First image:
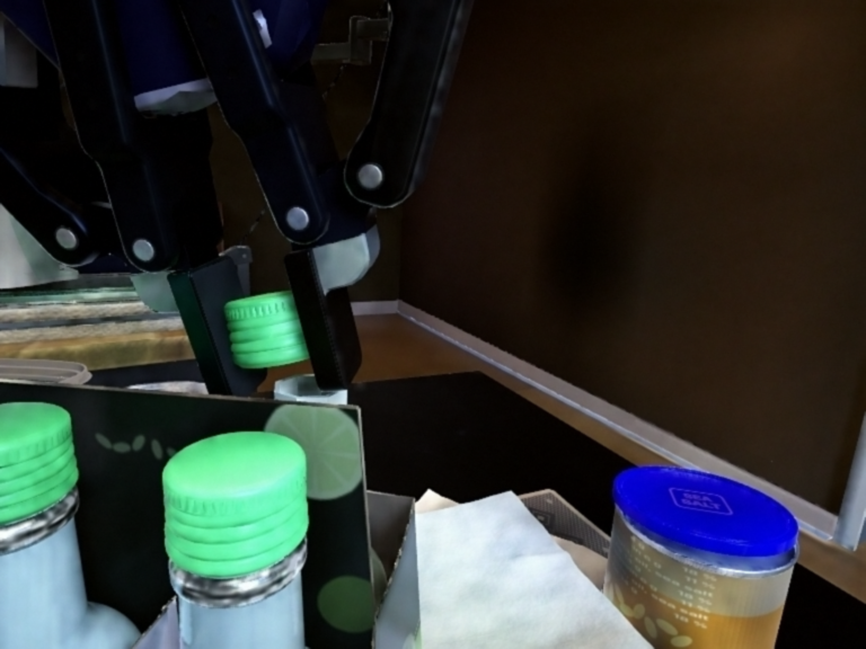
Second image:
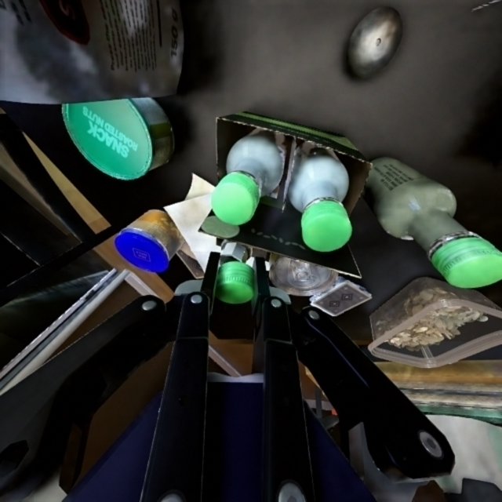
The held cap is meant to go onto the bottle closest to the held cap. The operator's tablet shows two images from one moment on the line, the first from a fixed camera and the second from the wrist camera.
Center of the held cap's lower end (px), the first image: [284, 357]
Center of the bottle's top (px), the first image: [310, 385]
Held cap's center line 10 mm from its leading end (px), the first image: [277, 321]
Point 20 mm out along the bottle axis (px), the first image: [310, 315]
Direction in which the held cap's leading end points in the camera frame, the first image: [0.15, 0.98, 0.14]
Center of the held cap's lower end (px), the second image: [236, 272]
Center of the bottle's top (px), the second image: [230, 264]
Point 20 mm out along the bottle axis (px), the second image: [221, 285]
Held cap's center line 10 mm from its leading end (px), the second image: [235, 284]
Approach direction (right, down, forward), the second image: [0.20, -0.62, 0.76]
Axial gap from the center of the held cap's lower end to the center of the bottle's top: 8.4 mm
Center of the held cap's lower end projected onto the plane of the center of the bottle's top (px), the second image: [239, 264]
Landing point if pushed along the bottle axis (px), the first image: [285, 386]
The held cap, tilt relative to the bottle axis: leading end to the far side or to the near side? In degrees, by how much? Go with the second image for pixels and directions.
1.5 degrees to the near side
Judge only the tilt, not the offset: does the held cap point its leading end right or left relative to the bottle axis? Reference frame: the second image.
Left
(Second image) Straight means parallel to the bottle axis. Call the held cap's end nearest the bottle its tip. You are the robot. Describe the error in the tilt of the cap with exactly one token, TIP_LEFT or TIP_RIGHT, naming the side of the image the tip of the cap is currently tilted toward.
TIP_LEFT
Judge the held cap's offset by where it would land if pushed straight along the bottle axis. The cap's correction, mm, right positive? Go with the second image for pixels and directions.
-5.7 mm
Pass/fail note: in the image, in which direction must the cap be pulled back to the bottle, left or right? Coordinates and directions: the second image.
Left
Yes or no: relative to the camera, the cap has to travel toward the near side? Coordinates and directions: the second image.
No
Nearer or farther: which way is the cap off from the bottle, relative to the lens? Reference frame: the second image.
Nearer
